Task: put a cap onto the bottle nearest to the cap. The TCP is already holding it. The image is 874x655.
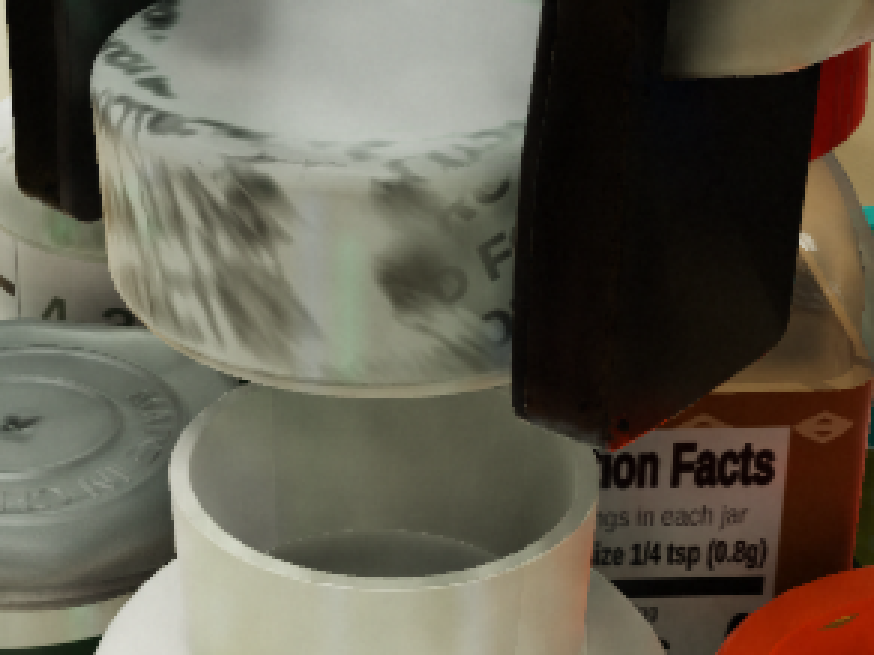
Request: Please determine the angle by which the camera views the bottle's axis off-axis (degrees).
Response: 58 degrees
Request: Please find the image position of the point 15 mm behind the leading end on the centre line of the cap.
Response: (377,75)
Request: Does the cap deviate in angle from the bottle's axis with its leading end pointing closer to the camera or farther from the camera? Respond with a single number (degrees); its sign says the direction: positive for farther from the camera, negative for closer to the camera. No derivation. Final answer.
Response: 1
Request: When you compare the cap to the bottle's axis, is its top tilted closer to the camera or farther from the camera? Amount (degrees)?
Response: closer, 1 degree
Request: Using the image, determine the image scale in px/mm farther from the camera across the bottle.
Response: 7.3
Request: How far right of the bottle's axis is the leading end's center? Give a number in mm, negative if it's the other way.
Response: -0.3
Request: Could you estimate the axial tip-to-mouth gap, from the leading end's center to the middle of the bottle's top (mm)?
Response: 14.4 mm
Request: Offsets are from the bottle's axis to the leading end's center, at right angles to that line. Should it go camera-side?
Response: Yes.
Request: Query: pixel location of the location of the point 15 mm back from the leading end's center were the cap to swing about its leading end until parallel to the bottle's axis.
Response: (379,73)
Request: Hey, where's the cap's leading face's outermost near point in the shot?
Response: (377,412)
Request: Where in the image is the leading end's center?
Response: (378,269)
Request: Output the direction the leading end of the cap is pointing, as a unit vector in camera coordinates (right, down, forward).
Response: [0.04, 0.90, 0.43]
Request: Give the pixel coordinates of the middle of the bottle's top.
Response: (382,462)
